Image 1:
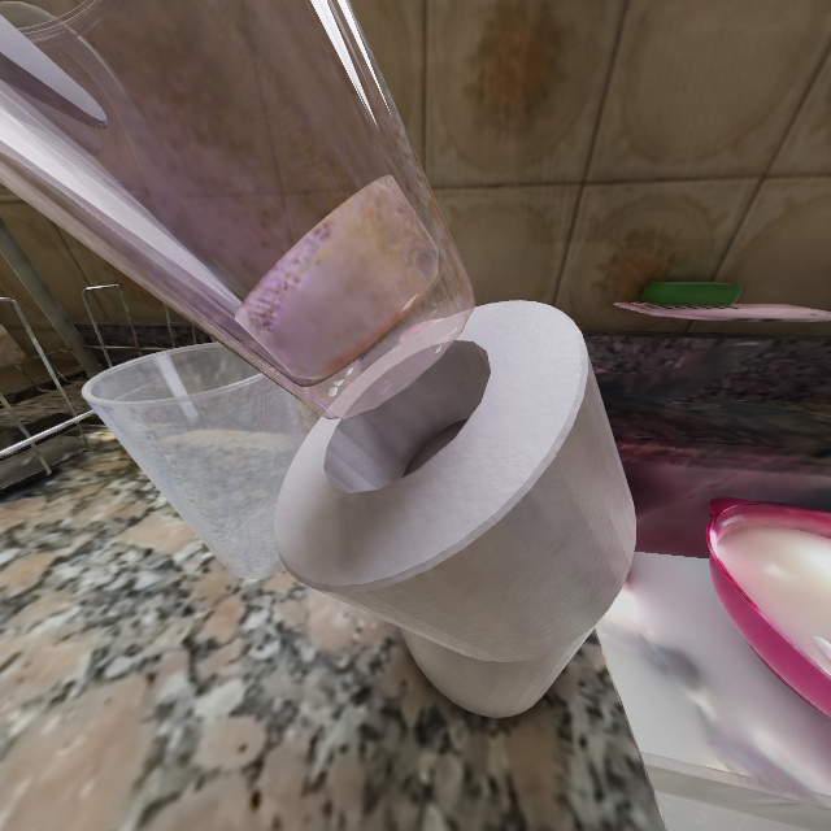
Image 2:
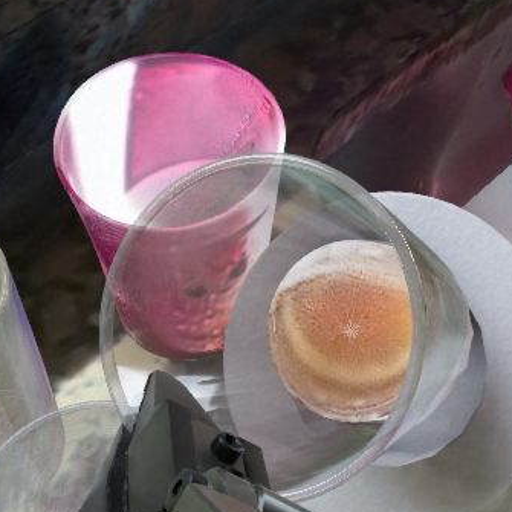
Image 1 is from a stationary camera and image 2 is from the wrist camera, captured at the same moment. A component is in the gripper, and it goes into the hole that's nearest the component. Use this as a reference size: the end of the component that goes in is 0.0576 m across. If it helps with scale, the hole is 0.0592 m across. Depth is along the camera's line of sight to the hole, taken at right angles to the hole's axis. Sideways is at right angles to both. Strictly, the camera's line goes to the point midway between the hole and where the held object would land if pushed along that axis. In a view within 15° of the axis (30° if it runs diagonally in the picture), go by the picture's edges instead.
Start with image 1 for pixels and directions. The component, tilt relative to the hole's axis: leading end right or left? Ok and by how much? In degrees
right, 1 degree

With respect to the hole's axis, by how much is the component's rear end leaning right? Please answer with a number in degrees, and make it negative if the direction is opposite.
-1

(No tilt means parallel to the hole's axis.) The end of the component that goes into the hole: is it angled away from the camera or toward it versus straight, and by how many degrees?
Toward the camera, 2°
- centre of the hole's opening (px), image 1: (398, 404)
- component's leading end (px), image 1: (396, 354)
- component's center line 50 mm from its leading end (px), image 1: (229, 149)
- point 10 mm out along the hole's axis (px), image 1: (377, 380)
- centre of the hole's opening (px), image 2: (382, 361)
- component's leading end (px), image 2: (382, 331)
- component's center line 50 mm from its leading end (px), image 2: (324, 328)
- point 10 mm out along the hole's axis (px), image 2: (374, 361)
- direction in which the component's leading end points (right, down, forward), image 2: [0.34, 0.11, 0.93]
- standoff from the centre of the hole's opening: 13 mm
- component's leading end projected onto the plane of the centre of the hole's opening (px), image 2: (392, 332)
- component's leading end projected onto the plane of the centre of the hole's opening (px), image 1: (421, 387)
